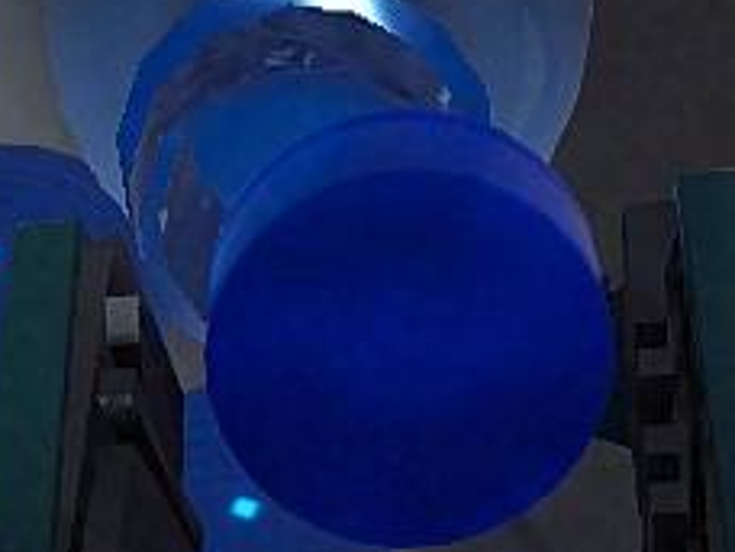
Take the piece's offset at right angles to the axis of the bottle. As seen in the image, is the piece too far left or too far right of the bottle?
Too far right
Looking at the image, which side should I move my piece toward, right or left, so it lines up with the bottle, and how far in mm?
Left, 8 mm
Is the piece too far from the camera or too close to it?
Too far from the camera, by 5 mm.
